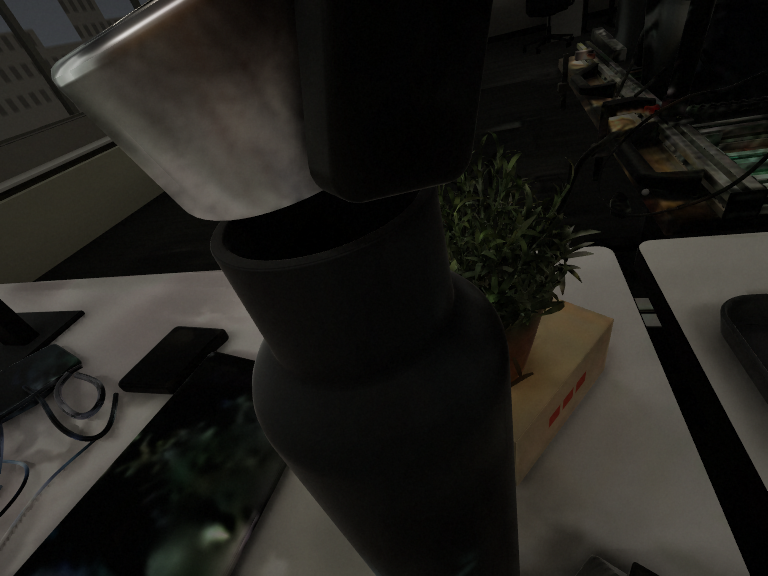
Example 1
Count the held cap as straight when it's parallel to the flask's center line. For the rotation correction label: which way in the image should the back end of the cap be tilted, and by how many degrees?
Right, 12°
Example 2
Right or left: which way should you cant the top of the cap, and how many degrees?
Right, 12 degrees
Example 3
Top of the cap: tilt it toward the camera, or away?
Away
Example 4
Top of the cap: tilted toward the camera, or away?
Toward
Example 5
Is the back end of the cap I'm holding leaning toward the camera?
Yes.
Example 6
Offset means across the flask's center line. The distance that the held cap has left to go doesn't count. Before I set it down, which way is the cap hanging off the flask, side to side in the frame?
Right
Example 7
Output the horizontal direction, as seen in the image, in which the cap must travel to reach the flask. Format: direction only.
left
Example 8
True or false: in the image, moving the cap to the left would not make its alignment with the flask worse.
True
